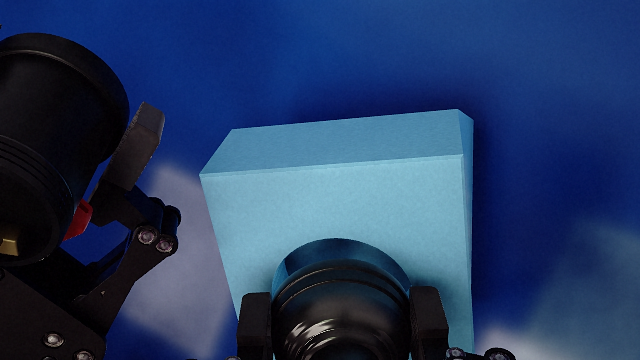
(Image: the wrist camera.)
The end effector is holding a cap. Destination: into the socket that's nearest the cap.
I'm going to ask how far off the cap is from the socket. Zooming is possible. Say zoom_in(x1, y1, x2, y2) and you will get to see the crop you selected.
zoom_in(240, 60, 540, 360)
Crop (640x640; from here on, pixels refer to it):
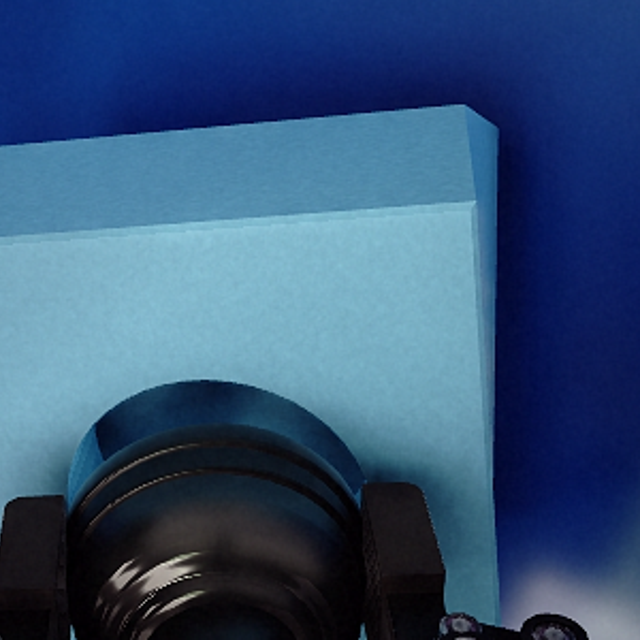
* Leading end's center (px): (212, 546)
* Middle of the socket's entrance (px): (217, 509)
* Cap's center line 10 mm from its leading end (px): (216, 596)
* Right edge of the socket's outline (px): (368, 541)
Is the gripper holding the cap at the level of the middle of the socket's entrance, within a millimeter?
No
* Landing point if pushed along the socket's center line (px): (219, 510)
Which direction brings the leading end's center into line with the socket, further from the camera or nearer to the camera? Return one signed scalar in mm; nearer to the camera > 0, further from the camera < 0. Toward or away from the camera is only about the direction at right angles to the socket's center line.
0.1
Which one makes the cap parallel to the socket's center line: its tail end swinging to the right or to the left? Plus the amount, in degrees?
10° left
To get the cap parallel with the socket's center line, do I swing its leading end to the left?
No
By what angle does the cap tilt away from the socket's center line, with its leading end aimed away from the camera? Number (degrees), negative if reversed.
2
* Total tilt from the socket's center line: 10°
